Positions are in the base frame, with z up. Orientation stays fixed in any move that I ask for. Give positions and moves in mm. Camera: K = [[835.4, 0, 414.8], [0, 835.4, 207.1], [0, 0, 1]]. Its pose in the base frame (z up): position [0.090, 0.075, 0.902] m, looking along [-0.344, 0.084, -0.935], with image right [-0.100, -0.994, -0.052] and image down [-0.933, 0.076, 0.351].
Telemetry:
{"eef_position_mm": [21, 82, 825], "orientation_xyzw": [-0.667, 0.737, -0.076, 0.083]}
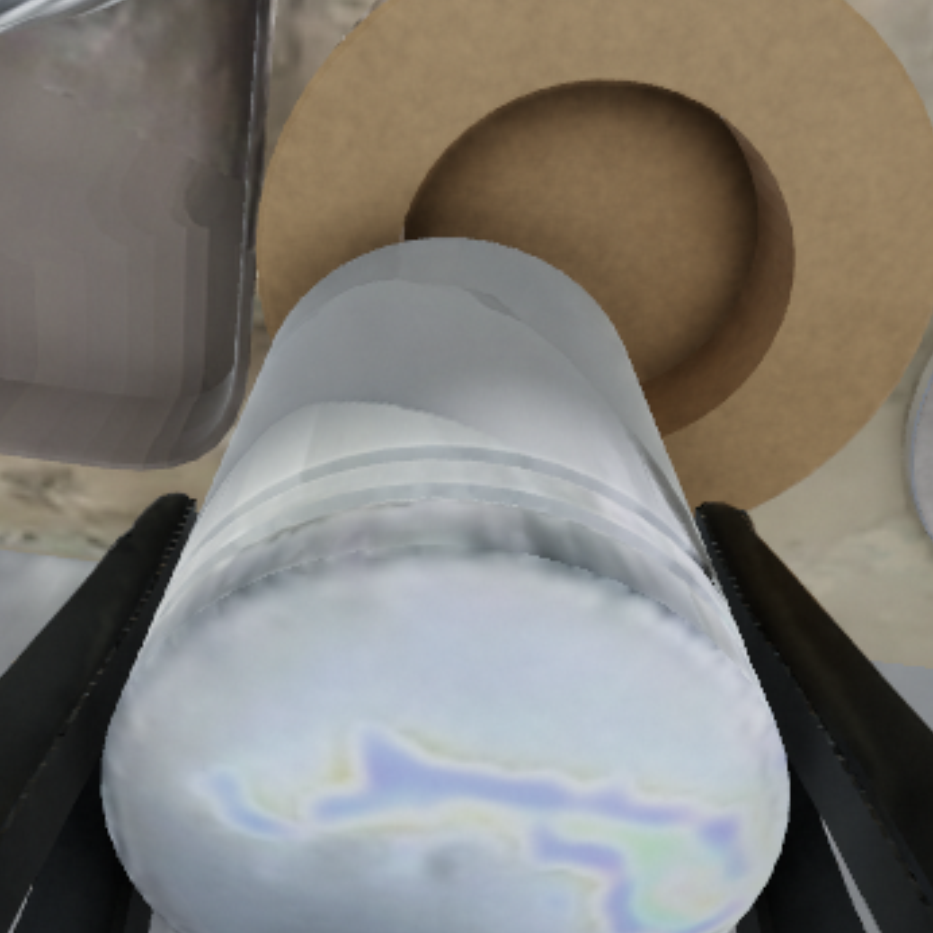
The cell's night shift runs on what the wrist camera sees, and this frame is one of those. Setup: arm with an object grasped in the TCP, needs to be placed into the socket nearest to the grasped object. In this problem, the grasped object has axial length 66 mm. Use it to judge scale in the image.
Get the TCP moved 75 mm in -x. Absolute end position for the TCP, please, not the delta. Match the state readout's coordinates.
[-54, 82, 825]
